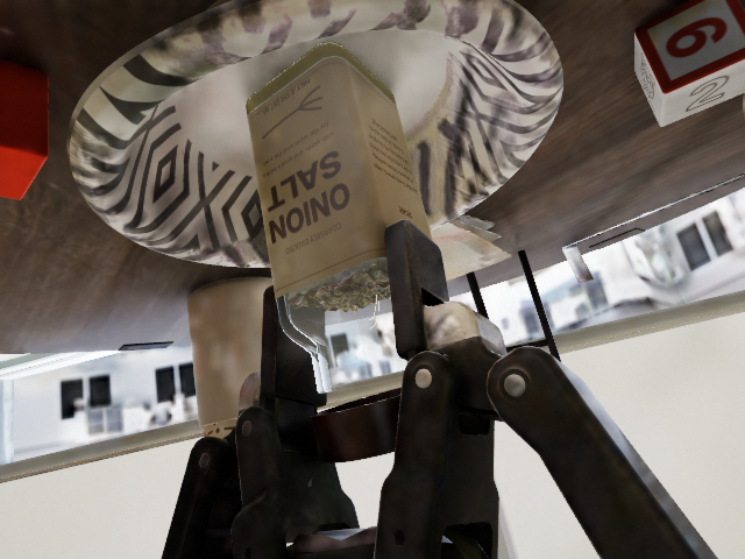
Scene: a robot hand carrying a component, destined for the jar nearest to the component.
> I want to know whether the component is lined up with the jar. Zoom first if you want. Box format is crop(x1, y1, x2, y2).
crop(260, 280, 470, 490)
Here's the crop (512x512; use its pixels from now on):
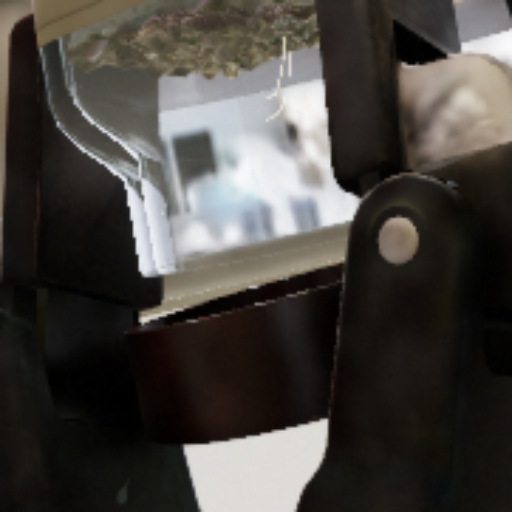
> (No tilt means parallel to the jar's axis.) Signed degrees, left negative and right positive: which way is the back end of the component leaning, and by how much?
+3°
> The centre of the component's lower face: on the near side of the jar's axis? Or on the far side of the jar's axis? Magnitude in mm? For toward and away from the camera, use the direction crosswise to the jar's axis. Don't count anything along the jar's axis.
Can't tell exactly from this view: somewhere between 19.0 mm to the near side and 9.0 mm to the far side. A closer look or another angle would help.
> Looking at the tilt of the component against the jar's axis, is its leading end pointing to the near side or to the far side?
Near side
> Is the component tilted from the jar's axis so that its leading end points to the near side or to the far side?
Near side
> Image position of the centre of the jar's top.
x=296, y=242
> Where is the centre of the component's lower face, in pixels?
x=302, y=281
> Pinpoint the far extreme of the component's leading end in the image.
x=300, y=273
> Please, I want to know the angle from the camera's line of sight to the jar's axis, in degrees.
87
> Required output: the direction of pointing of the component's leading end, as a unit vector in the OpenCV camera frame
[-0.26, -0.94, 0.20]
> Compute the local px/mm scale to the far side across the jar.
0.4
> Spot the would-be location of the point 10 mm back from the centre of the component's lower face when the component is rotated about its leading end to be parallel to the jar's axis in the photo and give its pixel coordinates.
x=321, y=366
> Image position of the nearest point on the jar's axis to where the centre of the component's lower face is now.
x=304, y=281
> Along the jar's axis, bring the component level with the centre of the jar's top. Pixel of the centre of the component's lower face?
x=294, y=242
